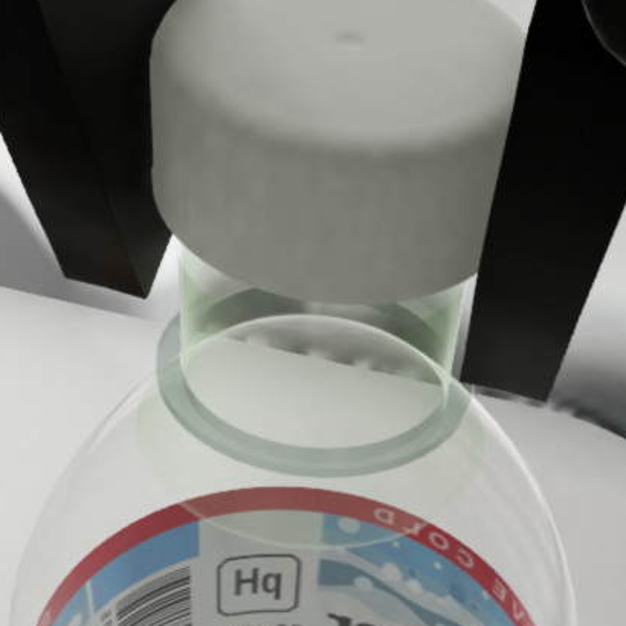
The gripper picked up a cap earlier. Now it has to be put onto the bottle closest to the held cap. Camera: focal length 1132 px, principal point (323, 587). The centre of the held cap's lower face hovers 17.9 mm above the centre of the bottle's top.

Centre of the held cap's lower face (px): (336, 184)
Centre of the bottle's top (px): (316, 358)
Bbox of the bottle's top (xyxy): [155, 269, 475, 465]
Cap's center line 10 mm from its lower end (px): (349, 56)
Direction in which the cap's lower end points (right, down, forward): [-0.08, 0.59, 0.80]
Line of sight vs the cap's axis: 56°
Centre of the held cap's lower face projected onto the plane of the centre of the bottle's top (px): (319, 375)
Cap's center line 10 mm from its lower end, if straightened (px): (348, 49)

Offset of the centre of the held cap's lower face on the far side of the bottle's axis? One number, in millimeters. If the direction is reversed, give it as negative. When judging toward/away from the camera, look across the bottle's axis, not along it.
-2.5

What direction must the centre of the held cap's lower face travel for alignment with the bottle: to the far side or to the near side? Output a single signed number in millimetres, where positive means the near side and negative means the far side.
-2.5

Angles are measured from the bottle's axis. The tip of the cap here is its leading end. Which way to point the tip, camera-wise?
Toward the camera.

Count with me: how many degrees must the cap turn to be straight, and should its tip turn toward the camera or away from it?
6 degrees, toward the camera.
